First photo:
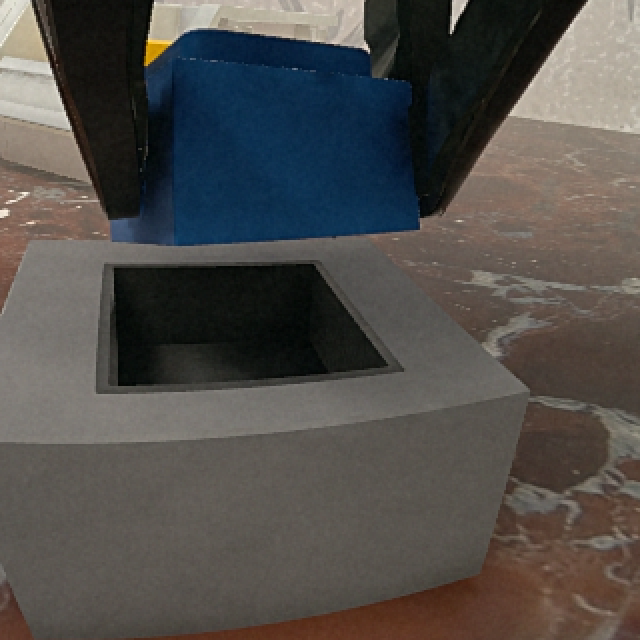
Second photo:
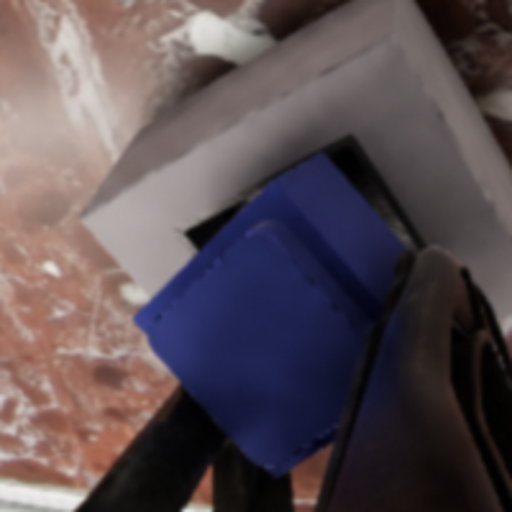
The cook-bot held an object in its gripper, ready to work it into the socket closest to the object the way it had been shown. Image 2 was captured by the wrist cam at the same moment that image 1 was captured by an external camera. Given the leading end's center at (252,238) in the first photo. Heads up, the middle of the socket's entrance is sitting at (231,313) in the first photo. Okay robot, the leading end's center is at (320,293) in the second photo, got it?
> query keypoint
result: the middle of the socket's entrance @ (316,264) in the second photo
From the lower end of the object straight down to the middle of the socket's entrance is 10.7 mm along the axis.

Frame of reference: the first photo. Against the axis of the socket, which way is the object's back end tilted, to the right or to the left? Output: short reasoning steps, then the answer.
Leading end at (252,238)
20 mm back along its center line: (247,91)
If it were straight, that would be at (261,89)
The difference has a component of 14.5 px to the left
At about 7.53 px/mm, that's 14.5 / 7.53 = 1.9 mm
Its back end leans asin(1.9 / 20) = 5° that way, so its leading end points to the right
=> Left

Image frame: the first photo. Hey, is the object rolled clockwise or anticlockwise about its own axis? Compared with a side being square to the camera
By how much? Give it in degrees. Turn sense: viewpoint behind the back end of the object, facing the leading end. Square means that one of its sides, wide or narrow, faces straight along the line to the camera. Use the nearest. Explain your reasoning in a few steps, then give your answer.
Across its leading end, its midline runs from (136,243) to (350,232)
Square to the camera, that would run from (135,242) to (369,232)
So it's rolled about 25° anticlockwise
=> Anticlockwise, 25°

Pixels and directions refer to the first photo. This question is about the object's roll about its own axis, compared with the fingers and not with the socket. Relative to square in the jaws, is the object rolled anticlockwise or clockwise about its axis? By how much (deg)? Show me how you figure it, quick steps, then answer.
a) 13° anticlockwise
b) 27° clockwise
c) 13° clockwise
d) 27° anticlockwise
Across its leading end, its midline runs from (136,243) to (350,232)
Square in the fingers, that would run from (133,243) to (362,232)
So it's rolled about 13° anticlockwise
=> a

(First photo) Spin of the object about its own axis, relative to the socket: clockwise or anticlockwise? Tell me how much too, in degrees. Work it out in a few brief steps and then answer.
Across its leading end, its midline runs from (136,243) to (350,232)
Matched to the socket, that would run from (133,243) to (363,232)
So it's rolled about 15° anticlockwise
=> Anticlockwise, 15°

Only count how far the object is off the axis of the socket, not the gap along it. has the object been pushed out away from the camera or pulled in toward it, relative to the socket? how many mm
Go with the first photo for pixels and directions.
pushed out away from the camera, 1.5 mm

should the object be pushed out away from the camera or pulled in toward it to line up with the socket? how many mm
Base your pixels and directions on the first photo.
pulled in toward the camera, 1.5 mm

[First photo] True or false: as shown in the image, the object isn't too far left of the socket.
True

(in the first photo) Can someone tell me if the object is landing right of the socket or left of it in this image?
It's landing right of it.

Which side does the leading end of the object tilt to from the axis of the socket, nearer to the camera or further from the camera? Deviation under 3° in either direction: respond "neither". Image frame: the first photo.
Nearer
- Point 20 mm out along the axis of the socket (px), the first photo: (235,172)
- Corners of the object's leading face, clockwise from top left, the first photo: (110,241), (297,233), (421,230), (176,246)
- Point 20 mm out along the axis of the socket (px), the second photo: (300,343)
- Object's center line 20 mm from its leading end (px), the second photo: (271,346)
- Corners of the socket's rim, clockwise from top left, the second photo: (182,232), (348,144), (449,297), (291,360)
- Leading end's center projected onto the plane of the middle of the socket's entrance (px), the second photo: (327,253)
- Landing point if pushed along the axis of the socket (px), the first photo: (249,309)
